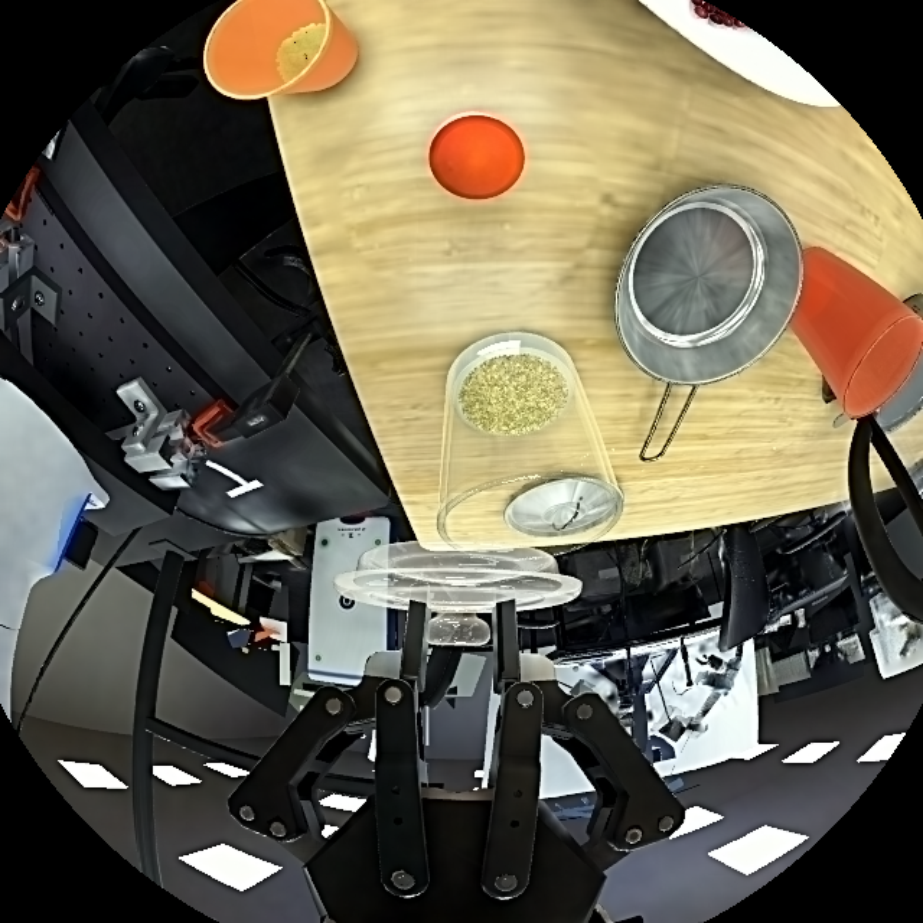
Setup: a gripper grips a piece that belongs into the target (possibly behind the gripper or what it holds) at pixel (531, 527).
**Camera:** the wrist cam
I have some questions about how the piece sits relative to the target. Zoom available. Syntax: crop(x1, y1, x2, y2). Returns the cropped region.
crop(190, 260, 740, 810)
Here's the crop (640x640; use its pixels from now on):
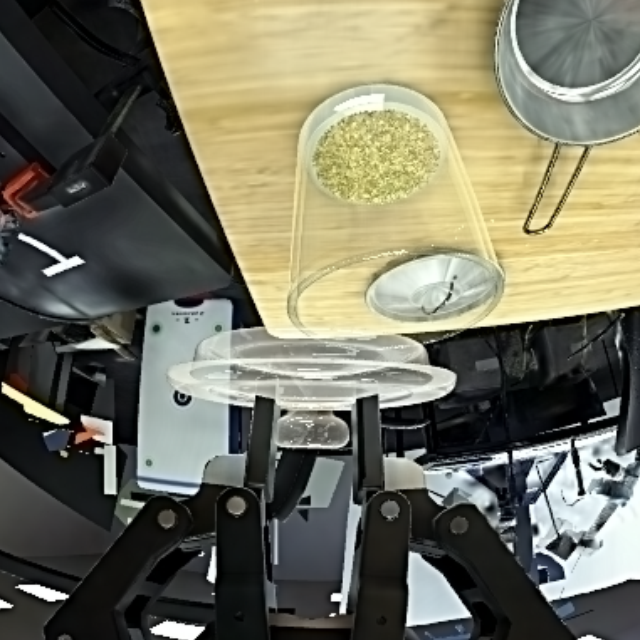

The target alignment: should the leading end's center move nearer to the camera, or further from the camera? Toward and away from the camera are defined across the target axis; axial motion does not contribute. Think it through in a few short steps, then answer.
Leading end at (311, 355), target at (397, 311)
Gap along the axis ≈ 22.6 mm
Pushed straight in, it lands at (311, 295)
Its miss has a component of 21.8 px nearer to the camera
Scale that way ≈ 1.19 px/mm
Offset = 21.8 / 1.19 = 18.3 mm
=> further

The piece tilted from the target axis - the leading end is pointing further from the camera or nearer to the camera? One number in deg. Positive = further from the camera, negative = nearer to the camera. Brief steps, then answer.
If it were straight, the piece would be seen about 70° from end-on
It's seen about 78° from end-on
Its tail end leans 78 - 70 = 8° further from the camera, so its leading end points nearer to the camera
=> -8

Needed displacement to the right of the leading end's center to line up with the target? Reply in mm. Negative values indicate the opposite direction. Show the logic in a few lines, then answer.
Leading end at (311, 355), target at (397, 311)
Gap along the axis ≈ 22.6 mm
Pushed straight in, it lands at (311, 295)
Its miss has a component of 85.0 px to the left
Scale that way ≈ 2.68 px/mm
Offset = 85.0 / 2.68 = 31.7 mm
=> 31.7

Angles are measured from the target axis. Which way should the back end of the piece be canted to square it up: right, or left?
It should be canted right.

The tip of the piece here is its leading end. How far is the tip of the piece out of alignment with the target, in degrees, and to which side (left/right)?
2 degrees, right

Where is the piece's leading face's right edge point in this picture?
(425, 351)

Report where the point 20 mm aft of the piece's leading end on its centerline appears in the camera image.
(310, 414)

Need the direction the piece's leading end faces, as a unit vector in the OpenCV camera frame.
[0.02, -0.88, 0.48]

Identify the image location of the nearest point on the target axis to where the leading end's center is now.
(403, 365)

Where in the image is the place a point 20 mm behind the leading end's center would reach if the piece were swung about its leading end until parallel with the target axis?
(311, 413)

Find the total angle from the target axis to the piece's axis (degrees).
8
